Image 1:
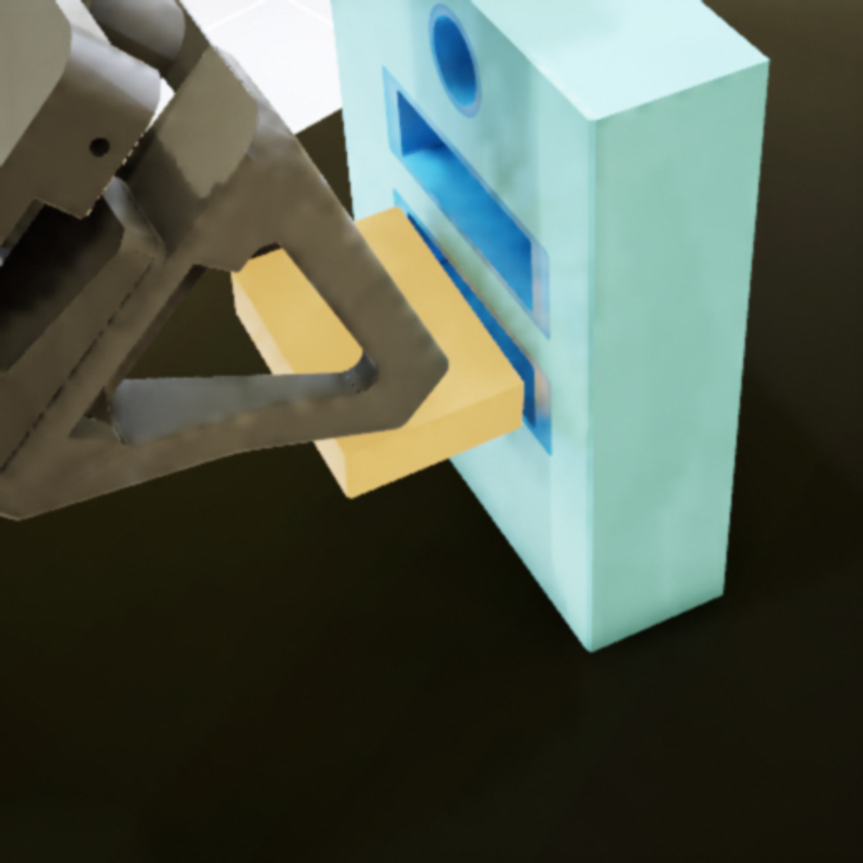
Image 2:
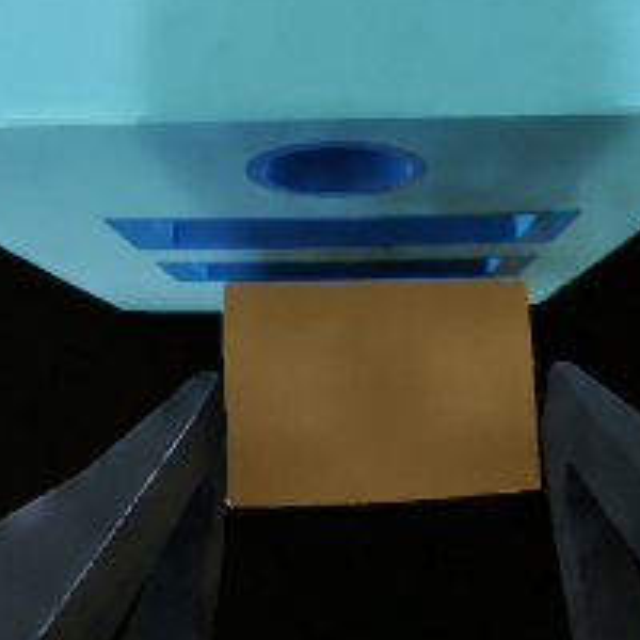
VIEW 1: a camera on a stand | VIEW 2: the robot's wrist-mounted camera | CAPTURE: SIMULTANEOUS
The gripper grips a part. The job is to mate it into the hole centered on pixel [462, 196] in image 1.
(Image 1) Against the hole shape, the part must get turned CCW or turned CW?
CCW
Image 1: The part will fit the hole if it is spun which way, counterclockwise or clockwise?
counterclockwise
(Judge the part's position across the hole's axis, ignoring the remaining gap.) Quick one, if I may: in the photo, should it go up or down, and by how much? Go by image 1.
Up, 19.1 mm
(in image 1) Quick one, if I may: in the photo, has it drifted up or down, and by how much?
Down, 19.1 mm
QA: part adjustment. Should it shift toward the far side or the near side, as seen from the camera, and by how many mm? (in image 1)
Near side, 11.3 mm
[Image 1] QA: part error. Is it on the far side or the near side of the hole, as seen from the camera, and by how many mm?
Far side, 11.3 mm
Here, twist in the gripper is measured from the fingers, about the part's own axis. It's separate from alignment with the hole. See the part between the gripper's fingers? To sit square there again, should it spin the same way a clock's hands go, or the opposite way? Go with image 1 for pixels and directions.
It should spin the opposite way to a clock's hands, by 9.0°.
